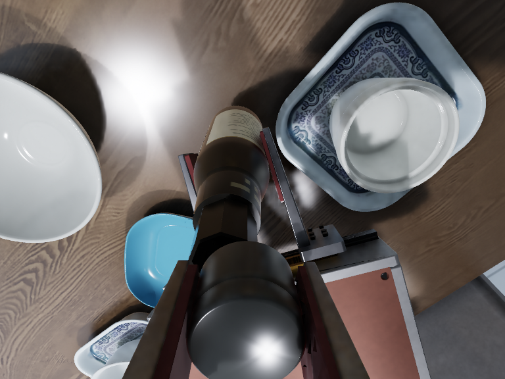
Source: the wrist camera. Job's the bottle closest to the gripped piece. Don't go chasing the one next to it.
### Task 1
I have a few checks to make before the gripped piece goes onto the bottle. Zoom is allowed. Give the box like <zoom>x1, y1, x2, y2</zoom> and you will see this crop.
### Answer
<zoom>150, 129, 400, 379</zoom>
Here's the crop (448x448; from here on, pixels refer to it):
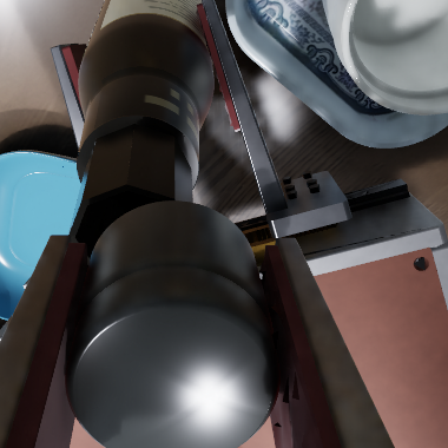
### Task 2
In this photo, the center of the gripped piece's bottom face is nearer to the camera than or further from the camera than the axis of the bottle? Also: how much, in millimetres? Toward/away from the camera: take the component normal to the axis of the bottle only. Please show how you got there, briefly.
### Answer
Leading end at [172, 276], bottle at [131, 236]
Gap along the axis ≈ 11.7 mm
Pushed straight on, it lands at [172, 234]
Its miss has a component of 3.1 px nearer to the camera
Scale that way ≈ 3.79 px/mm
Offset = 3.1 / 3.79 = 0.8 mm
Final answer: nearer, 0.8 mm
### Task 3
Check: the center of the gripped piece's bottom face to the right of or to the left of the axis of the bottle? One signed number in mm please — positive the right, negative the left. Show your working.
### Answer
Leading end at [172, 276], bottle at [131, 236]
Gap along the axis ≈ 11.7 mm
Pushed straight on, it lands at [172, 234]
Its miss has a component of 41.4 px to the right
Scale that way ≈ 4.9 px/mm
Offset = 41.4 / 4.9 = 8.4 mm
Final answer: +8.4
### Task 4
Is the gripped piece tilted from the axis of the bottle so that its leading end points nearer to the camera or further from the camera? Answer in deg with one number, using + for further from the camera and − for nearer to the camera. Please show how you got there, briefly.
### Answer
Leading end at [172, 276]
20 mm back along its center line: [173, 355]
If it were straight, that would be at [172, 374]
The difference has a component of 16.6 px nearer to the camera
At about 4.4 px/mm, that's 16.6 / 4.4 = 3.8 mm
Its rear end leans asin(3.8 / 20) = 11° that way, so its leading end points further from the camera
Final answer: +11
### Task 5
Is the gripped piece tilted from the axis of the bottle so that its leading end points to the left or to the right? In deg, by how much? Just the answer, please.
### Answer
0°
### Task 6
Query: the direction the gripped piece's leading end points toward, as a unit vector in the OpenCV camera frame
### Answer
[-0.02, -0.29, 0.96]
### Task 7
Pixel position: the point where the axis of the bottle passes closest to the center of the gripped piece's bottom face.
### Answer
[126, 278]
